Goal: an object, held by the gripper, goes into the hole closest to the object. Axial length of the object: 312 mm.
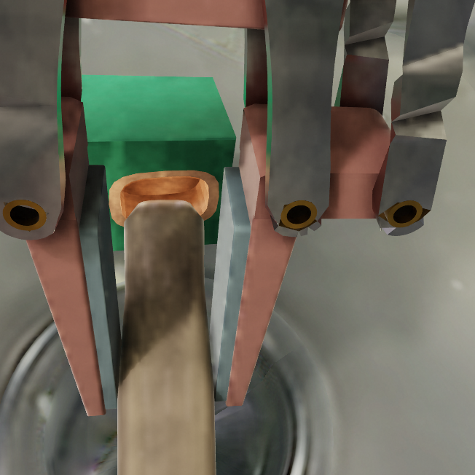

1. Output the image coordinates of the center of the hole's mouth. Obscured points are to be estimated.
(165, 200)
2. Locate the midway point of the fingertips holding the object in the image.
(166, 369)
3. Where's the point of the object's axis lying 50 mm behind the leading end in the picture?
(166, 342)
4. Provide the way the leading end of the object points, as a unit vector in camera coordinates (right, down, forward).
[-0.13, -0.72, 0.68]
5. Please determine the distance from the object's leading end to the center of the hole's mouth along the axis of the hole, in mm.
1.5 mm
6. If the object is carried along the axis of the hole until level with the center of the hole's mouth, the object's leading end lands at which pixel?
(164, 207)
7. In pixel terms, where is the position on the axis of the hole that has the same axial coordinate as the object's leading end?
(166, 203)
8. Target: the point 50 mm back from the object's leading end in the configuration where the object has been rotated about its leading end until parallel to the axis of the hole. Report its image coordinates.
(188, 335)
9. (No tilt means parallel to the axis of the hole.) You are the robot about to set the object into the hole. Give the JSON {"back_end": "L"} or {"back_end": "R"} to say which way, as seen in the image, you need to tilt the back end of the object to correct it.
{"back_end": "R"}
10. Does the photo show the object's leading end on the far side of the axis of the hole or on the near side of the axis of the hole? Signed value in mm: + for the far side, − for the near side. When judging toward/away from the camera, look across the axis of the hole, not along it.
2.8
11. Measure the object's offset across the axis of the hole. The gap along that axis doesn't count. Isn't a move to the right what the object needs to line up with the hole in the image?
Yes
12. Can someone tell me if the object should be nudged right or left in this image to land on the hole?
It should be nudged right.
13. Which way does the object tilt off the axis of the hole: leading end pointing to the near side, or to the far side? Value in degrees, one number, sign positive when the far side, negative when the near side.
-2
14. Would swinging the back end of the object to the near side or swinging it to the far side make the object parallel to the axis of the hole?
Near side
